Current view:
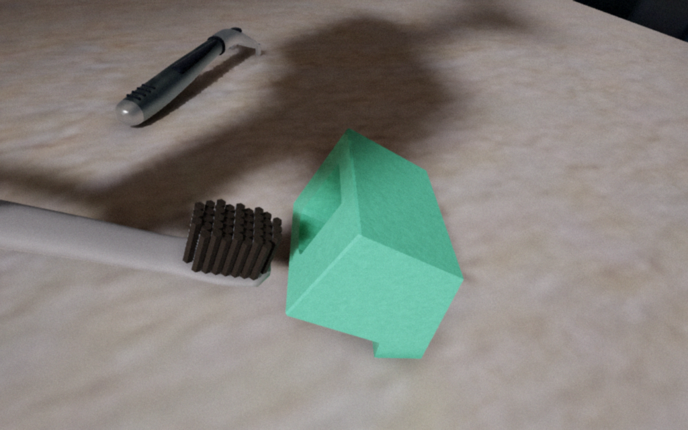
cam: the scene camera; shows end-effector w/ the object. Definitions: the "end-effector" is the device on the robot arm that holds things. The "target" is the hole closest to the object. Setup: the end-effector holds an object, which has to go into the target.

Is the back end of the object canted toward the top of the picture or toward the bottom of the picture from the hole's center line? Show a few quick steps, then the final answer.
Leading end at (277, 252)
30 mm back along its center line: (142, 229)
If it were straight, that would be at (150, 205)
The difference has a component of 25.8 px toward the bottom of the picture
At about 4.7 px/mm, that's 25.8 / 4.7 = 5.5 mm
Its back end leans asin(5.5 / 30) = 11° that way, so its leading end points toward the top of the picture
=> Down
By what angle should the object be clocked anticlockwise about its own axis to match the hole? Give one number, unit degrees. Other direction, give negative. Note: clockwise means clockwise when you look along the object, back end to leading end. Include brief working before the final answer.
Across its leading end, its midline runs from (277, 240) to (277, 264)
Matched to the hole, that would run from (277, 240) to (277, 265)
So it's rolled about 2° anticlockwise
=> -2
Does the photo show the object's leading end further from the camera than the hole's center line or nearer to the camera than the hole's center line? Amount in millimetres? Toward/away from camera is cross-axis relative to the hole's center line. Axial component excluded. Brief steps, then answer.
Leading end at (277, 252), hole at (318, 209)
Gap along the axis ≈ 6.6 mm
Pushed straight in, it lands at (301, 261)
Its miss has a component of 3.4 px nearer to the camera
Scale that way ≈ 1.33 px/mm
Offset = 3.4 / 1.33 = 2.6 mm
=> Nearer, 2.6 mm
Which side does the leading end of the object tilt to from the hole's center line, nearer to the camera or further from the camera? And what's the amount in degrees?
Nearer, 3°
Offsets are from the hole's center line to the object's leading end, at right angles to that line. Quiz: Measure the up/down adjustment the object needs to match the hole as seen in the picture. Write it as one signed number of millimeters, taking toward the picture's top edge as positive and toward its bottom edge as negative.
+13.9 mm
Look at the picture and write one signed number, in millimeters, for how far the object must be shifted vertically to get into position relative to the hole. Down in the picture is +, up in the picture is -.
-13.9 mm
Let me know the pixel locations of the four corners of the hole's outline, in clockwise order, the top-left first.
(338, 161), (341, 205), (297, 258), (300, 212)
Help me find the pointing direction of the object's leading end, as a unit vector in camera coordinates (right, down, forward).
[0.91, 0.20, 0.37]
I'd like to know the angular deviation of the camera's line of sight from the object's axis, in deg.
77°
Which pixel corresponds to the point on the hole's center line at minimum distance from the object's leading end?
(295, 199)
